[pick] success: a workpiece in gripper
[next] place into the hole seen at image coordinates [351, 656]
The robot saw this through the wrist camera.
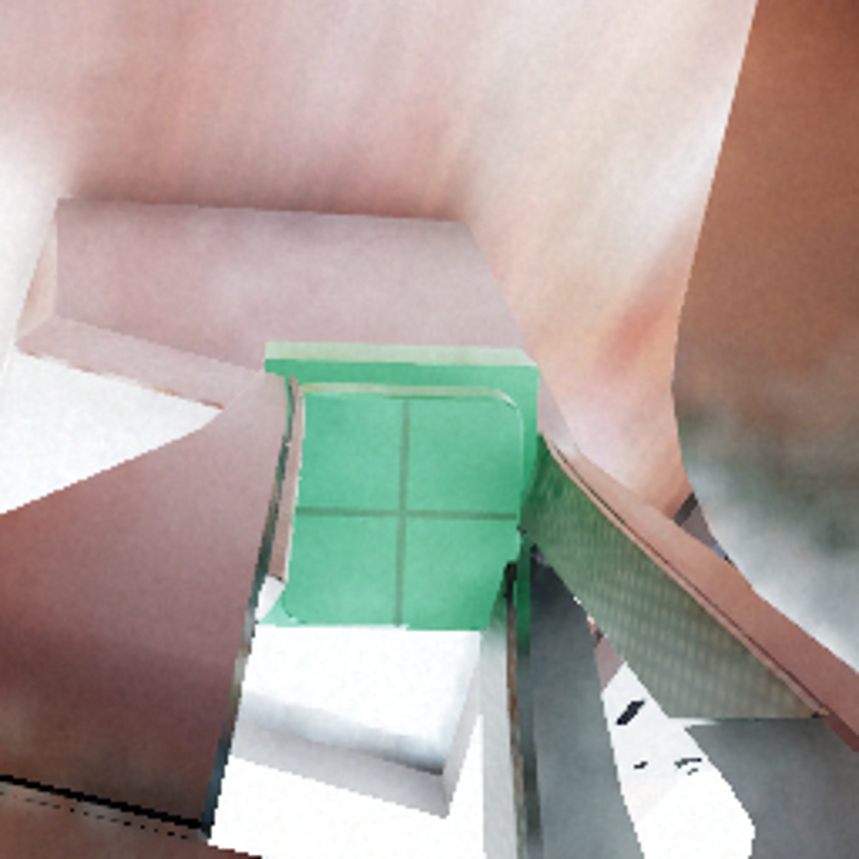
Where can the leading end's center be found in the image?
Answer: (388, 469)

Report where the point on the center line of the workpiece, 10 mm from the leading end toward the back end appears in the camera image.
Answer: (397, 499)

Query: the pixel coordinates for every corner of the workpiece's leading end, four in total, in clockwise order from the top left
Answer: (266, 341), (520, 348), (509, 596), (258, 589)

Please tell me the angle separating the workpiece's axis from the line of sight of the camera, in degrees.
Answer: 20

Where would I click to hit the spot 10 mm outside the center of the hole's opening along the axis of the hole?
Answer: (350, 702)

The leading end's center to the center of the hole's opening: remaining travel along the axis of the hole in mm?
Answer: 4 mm

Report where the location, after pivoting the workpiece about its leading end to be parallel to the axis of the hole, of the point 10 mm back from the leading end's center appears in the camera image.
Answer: (391, 501)

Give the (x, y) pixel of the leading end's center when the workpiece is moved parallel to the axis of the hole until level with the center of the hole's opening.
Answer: (387, 459)

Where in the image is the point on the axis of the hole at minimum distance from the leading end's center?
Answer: (350, 672)

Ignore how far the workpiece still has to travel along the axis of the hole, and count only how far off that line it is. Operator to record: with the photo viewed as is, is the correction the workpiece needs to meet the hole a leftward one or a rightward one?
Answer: Leftward

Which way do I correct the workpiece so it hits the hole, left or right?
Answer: left

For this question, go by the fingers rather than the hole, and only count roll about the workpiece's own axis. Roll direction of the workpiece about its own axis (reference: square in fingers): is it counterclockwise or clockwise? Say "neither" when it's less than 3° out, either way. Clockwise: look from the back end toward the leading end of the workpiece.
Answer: Counterclockwise

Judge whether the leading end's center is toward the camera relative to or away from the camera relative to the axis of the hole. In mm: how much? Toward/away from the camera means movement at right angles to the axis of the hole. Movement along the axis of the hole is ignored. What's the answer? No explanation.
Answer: 26 mm toward

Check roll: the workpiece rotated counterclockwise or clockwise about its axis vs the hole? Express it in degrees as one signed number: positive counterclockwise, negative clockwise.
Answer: 13

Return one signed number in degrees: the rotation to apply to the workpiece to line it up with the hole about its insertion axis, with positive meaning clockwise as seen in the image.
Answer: 13

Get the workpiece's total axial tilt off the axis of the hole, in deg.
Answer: 4
